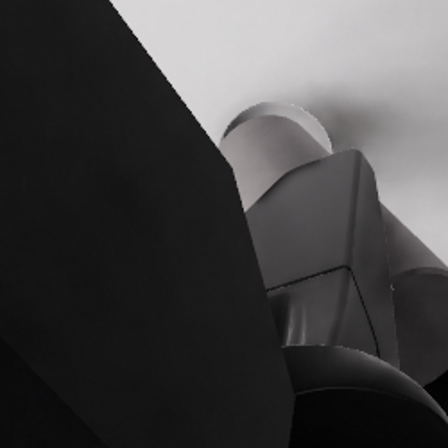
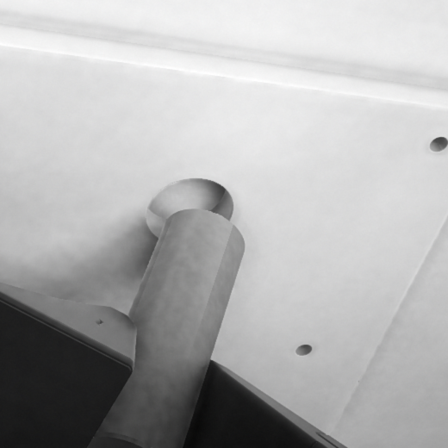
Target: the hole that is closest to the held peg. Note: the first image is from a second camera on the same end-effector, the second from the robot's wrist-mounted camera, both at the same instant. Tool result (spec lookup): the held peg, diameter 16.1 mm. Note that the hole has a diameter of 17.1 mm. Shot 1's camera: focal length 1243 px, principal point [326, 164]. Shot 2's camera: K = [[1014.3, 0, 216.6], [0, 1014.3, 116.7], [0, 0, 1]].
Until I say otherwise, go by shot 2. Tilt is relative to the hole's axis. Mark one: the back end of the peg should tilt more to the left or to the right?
right
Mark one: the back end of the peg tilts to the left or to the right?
left
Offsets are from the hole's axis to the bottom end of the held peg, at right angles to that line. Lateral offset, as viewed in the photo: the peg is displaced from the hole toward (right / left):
Right
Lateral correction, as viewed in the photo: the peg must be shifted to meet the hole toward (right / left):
Left
